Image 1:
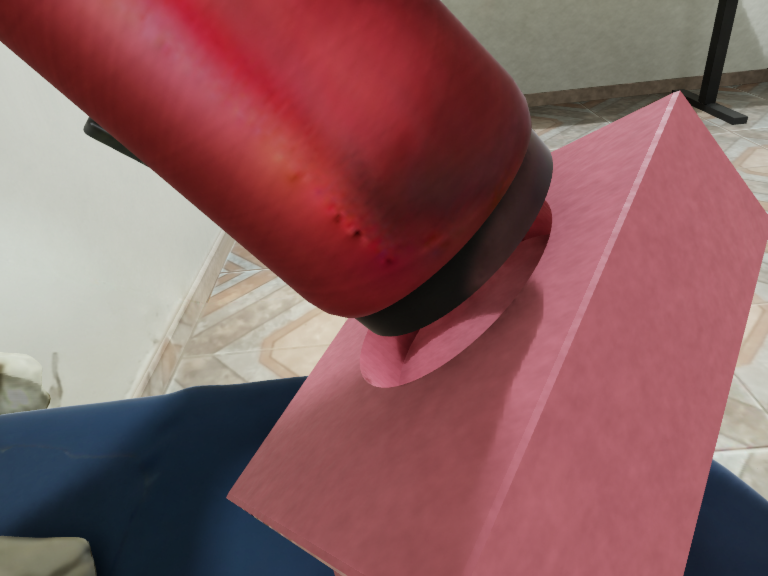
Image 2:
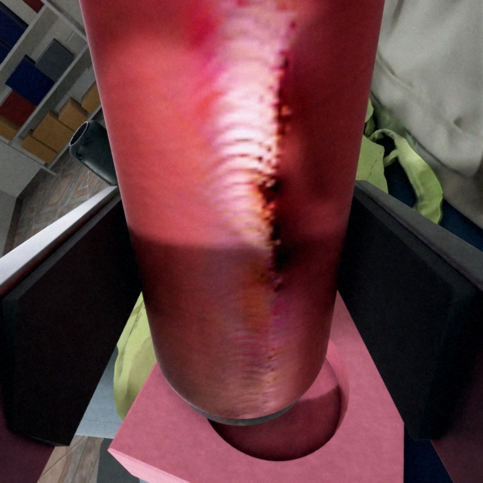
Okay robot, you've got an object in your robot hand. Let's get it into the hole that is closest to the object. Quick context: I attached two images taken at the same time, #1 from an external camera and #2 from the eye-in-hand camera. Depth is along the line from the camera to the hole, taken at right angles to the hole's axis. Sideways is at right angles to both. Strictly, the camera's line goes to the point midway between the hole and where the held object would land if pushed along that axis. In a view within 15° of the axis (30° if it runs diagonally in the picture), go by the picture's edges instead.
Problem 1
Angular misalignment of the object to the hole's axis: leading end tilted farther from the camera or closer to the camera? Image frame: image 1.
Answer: farther
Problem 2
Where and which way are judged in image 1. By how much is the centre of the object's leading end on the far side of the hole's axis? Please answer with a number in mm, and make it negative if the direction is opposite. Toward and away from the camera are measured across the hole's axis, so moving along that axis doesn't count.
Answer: -9
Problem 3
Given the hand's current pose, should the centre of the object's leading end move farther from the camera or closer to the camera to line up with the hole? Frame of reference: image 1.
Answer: farther
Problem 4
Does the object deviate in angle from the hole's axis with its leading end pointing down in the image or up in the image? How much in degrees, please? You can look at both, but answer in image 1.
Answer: 2° up
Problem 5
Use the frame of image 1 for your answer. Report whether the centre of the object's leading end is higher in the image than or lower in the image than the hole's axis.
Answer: higher
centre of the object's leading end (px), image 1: (447, 233)
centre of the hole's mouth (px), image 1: (446, 285)
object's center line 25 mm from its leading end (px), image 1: (359, 150)
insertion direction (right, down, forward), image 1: [0.70, 0.65, 0.30]
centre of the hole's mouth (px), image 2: (272, 373)
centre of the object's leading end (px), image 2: (241, 351)
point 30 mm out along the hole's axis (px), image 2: (279, 333)
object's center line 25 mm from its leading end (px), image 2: (240, 307)
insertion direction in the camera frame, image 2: [-0.01, 0.70, 0.71]
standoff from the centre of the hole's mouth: 12 mm
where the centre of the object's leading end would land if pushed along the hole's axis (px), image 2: (241, 366)
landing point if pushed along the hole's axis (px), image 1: (483, 271)
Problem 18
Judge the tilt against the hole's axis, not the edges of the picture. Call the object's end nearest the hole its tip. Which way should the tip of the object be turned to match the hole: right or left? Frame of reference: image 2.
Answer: Left
